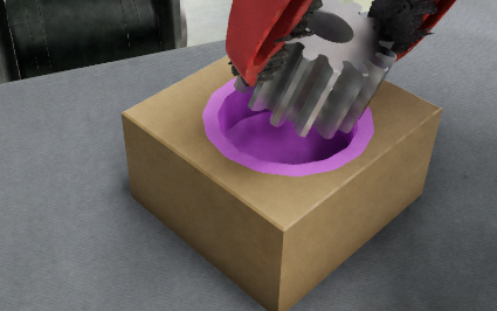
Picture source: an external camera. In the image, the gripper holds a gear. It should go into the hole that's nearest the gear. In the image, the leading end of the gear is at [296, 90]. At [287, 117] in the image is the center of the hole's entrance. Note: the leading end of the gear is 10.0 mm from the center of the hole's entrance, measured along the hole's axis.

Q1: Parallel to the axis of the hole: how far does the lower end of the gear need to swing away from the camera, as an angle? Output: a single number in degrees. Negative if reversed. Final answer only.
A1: -1
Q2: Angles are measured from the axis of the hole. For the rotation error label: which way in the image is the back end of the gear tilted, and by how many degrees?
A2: Right, 18°
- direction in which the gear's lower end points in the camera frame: [-0.29, 0.71, 0.64]
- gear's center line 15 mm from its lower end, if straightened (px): [299, 49]
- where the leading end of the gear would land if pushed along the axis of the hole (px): [294, 115]
